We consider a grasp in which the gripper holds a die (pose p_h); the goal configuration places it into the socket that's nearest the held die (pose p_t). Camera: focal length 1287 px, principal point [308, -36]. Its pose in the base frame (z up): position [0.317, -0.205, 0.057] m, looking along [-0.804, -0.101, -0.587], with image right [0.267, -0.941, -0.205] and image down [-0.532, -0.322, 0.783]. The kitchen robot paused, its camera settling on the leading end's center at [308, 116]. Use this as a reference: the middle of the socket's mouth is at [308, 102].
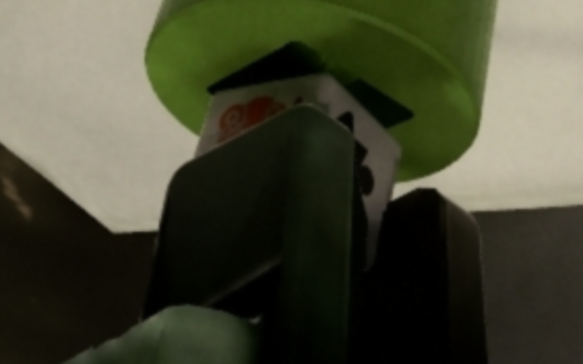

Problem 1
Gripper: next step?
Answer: Turn the die 17 degrees counterclockwise, as seen from its rear end. Then push it straight in.
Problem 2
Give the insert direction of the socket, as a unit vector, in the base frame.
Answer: [0.00, 0.00, -1.00]
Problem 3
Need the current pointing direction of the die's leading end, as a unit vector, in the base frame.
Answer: [0.01, -0.01, -1.00]
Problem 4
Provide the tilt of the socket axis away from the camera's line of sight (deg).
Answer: 60 degrees
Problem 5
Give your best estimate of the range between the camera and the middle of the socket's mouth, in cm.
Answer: 14.2 cm
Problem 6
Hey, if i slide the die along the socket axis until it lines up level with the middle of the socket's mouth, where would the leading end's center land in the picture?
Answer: [312, 102]
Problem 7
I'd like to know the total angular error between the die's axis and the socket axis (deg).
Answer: 1 degree
